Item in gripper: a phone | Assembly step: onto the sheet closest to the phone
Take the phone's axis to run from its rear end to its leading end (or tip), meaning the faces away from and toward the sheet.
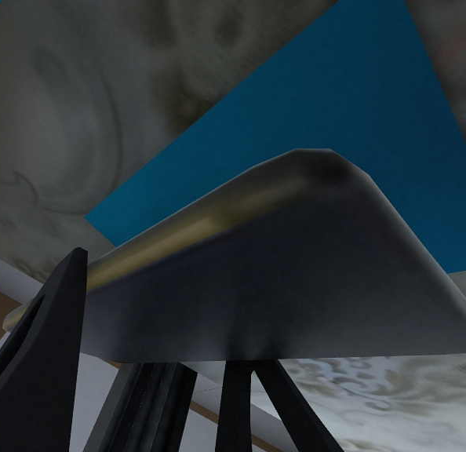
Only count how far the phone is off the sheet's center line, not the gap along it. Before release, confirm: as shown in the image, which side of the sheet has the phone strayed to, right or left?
Left

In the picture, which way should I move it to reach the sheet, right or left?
right

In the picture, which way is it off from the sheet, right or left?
left

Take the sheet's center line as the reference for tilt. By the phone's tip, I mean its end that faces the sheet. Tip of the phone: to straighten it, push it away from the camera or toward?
Away

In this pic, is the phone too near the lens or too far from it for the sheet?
Too far

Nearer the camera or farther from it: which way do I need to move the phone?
Nearer the camera.

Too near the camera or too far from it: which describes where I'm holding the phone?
Too far from it.

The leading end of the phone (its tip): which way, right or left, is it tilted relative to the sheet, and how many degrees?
Left, 12°

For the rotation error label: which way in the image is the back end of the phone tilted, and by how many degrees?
Right, 12°

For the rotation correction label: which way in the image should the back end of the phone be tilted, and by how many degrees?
Left, 12°
